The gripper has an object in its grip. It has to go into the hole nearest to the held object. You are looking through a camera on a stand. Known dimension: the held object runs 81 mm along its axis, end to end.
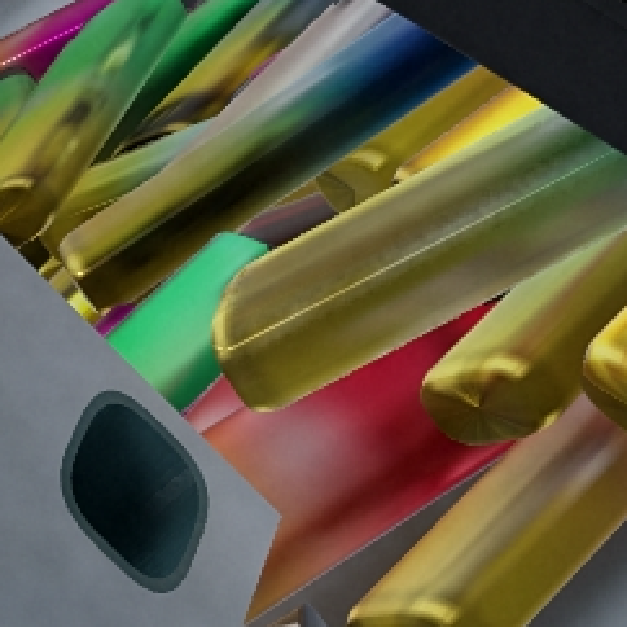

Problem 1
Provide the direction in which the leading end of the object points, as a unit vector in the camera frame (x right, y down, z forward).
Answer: [-0.85, 0.44, 0.27]

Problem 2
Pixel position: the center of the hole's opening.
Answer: [136, 488]

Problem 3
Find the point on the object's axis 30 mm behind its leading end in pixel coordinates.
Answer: [526, 196]

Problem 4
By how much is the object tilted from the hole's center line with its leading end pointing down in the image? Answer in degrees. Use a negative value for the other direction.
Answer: -12

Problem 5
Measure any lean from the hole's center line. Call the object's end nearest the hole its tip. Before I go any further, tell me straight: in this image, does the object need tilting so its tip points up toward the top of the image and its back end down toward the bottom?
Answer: No

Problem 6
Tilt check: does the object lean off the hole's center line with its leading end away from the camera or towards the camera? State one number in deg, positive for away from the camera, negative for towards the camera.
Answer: -3

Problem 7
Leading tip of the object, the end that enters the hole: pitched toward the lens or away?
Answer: Toward the lens

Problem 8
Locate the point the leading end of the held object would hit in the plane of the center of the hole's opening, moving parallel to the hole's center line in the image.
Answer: [128, 444]

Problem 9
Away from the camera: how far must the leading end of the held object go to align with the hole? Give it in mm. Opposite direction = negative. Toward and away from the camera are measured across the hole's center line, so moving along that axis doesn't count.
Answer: -5.1

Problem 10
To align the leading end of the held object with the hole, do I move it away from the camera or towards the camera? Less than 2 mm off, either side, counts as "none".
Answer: Towards

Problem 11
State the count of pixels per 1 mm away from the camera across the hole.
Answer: 4.6

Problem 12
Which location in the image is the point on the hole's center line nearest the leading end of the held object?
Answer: [251, 391]

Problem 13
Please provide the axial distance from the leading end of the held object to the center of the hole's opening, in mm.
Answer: 14.7 mm

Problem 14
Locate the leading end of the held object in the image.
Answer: [241, 347]
